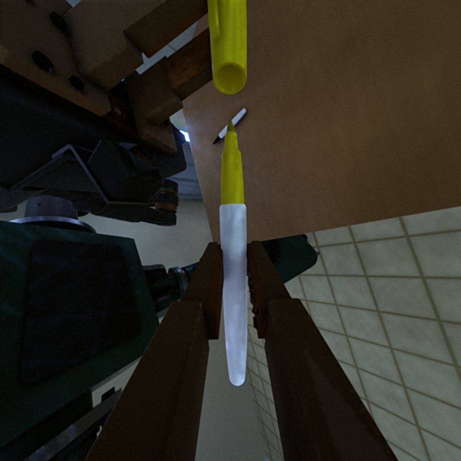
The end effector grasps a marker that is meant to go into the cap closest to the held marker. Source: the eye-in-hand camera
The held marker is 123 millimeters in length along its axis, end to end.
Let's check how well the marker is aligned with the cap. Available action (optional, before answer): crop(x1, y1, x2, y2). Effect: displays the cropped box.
crop(120, 0, 300, 180)
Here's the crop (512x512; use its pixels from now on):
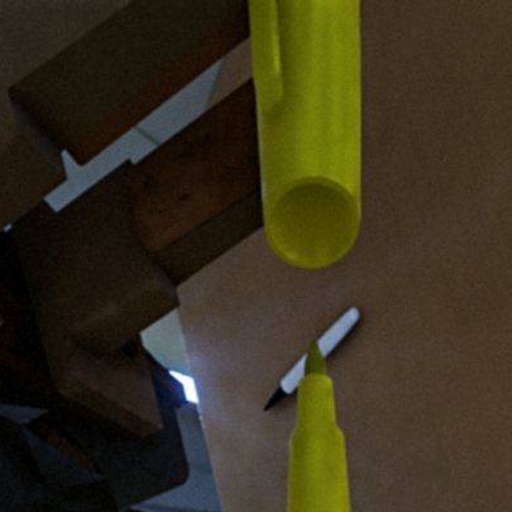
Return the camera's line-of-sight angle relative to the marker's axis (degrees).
56
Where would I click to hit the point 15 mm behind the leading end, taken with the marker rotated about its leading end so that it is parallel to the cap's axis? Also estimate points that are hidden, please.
[317, 448]
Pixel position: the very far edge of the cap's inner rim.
[312, 263]
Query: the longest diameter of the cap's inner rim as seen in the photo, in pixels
84
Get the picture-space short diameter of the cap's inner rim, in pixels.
80
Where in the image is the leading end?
[314, 342]
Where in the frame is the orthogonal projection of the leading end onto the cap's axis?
[314, 327]
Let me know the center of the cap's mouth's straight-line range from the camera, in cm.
8.0 cm
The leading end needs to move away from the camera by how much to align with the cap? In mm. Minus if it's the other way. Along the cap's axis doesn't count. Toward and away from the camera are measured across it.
-3.2
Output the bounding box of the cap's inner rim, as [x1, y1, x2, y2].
[269, 183, 353, 263]
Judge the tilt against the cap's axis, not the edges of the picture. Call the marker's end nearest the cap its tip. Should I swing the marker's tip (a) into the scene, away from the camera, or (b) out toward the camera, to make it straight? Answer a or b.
b
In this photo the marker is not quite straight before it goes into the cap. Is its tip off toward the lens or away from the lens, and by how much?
Away from the lens, 3°
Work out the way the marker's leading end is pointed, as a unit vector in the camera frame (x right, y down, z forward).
[-0.03, -1.00, -0.09]
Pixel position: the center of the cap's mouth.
[311, 227]
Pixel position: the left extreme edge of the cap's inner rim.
[270, 230]
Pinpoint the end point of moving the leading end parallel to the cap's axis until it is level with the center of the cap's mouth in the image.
[311, 248]
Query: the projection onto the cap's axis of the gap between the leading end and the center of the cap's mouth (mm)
12.5
